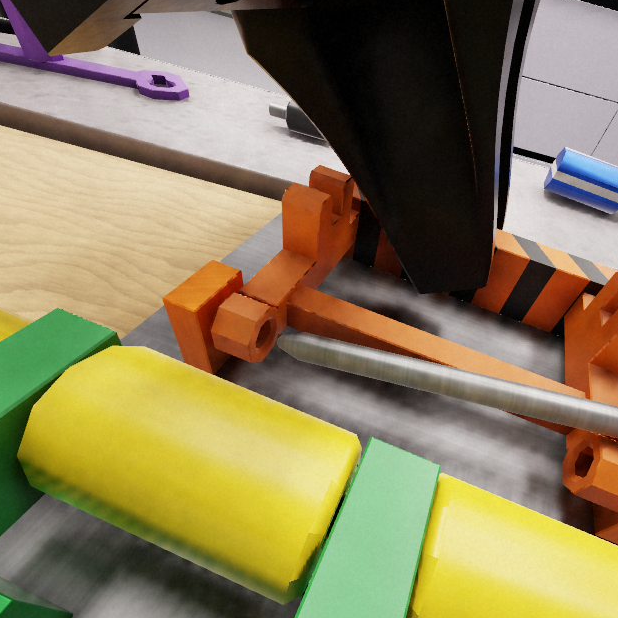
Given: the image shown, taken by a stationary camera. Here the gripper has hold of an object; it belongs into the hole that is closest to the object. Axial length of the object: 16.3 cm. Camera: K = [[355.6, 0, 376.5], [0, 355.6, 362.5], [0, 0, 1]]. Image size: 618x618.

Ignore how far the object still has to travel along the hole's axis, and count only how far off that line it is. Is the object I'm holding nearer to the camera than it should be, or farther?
It's nearer than it should be.
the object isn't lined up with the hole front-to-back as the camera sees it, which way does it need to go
back, away from the camera
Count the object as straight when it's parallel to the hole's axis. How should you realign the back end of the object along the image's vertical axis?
Tilt it down
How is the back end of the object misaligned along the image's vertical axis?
Tilted up
